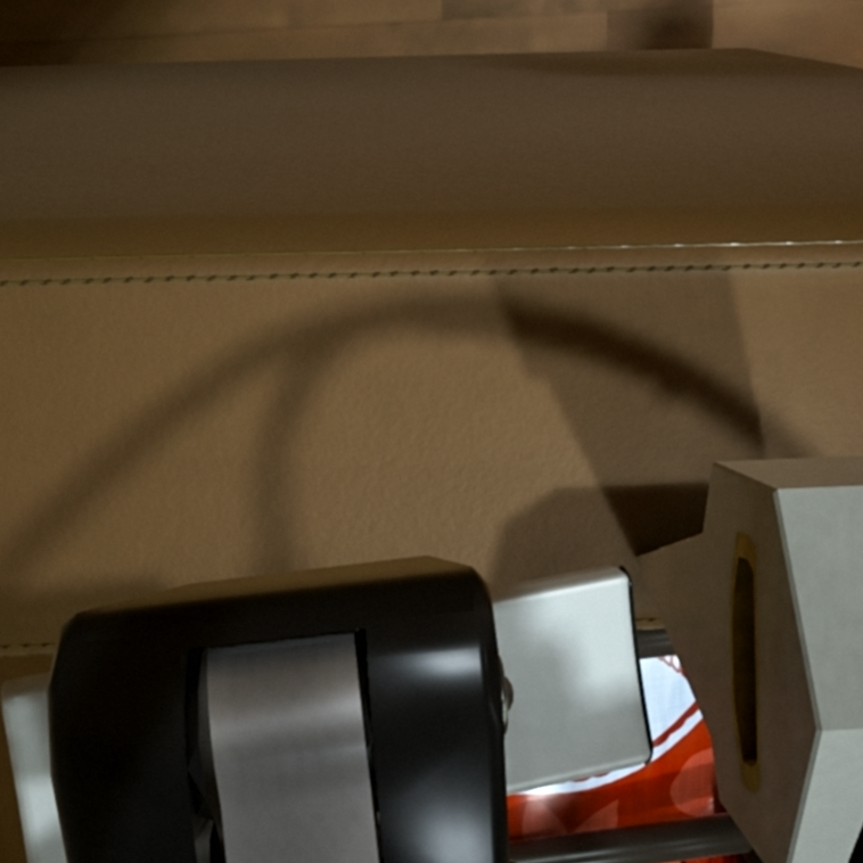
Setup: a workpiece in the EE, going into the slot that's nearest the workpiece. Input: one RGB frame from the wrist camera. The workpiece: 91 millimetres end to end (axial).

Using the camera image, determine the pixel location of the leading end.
(635, 662)
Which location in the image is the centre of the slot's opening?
(743, 660)
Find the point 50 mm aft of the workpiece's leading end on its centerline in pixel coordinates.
(308, 730)
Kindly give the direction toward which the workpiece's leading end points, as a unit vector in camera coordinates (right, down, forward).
[0.97, -0.15, 0.20]
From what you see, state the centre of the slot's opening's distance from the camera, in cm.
22.6 cm
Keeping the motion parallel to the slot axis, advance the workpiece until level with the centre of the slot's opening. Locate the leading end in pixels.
(781, 655)
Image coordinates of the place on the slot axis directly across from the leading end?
(612, 667)
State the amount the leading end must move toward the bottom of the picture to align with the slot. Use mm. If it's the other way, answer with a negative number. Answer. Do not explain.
+0.5
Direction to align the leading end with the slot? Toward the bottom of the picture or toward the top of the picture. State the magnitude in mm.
down, 0.5 mm
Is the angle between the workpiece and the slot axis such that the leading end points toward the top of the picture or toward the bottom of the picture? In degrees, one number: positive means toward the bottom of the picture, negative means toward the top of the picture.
-8
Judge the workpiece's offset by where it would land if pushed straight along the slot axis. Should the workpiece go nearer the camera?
No
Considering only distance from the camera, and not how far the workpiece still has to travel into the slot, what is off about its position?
It is too close to the camera
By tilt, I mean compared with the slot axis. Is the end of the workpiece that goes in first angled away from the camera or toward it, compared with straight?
away
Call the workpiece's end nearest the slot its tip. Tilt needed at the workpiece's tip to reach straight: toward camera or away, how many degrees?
Toward, 7°
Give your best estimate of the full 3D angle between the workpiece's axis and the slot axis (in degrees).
11°
